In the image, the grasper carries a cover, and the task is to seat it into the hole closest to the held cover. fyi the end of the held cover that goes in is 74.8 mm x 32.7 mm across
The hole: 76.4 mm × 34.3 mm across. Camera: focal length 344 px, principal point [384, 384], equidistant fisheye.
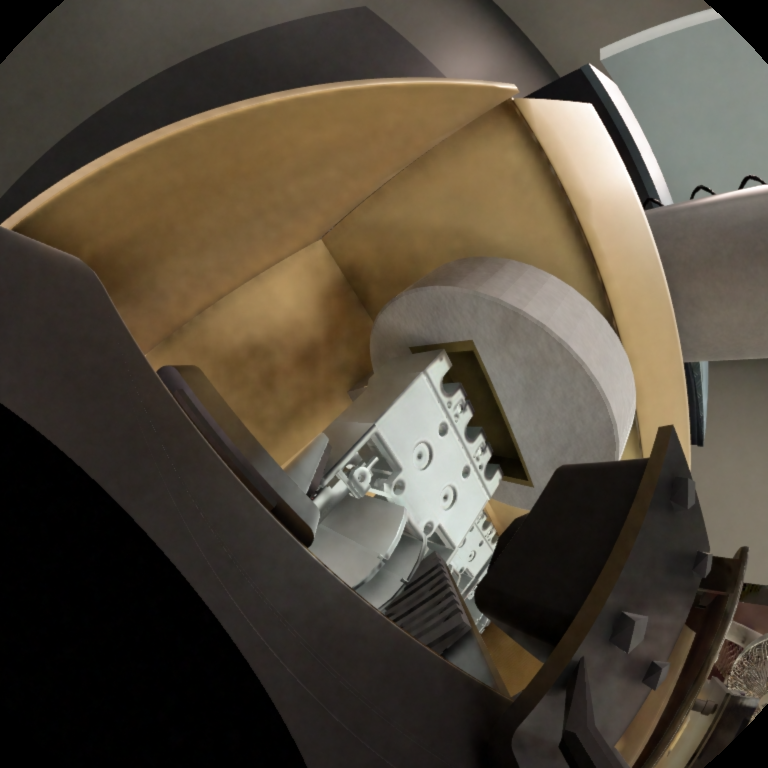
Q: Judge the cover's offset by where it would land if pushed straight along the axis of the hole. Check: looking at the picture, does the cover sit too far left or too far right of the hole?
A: Too far left

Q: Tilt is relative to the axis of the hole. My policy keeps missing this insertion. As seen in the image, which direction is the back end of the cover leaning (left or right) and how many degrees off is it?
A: Right, 3 degrees

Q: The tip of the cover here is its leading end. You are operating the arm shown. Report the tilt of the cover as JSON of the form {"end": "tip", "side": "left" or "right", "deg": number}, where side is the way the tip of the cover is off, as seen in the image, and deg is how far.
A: {"end": "tip", "side": "left", "deg": 3}

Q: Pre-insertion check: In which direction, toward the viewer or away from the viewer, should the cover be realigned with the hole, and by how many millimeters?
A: Toward the viewer, 6.3 mm

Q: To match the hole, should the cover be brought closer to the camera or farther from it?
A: Closer

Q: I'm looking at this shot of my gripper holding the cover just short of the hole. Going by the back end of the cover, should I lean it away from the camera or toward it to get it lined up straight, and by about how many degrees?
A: Away from the camera, 5°
